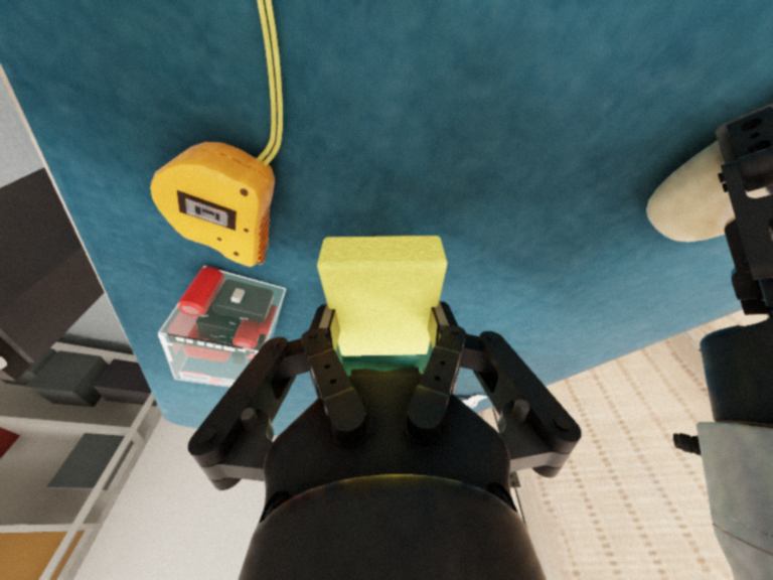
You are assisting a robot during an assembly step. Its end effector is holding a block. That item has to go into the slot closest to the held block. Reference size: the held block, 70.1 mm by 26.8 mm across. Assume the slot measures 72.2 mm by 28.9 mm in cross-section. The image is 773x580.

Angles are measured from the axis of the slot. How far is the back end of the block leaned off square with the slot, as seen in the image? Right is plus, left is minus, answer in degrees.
-10°
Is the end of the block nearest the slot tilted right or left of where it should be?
right
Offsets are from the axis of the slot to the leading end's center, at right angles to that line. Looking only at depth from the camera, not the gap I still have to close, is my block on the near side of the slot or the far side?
It's on the far side.
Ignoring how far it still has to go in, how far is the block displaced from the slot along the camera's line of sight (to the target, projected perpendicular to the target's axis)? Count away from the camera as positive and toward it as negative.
+10.8 mm
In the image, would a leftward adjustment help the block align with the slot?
No
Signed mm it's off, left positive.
5.4 mm
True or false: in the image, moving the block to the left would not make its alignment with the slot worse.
False
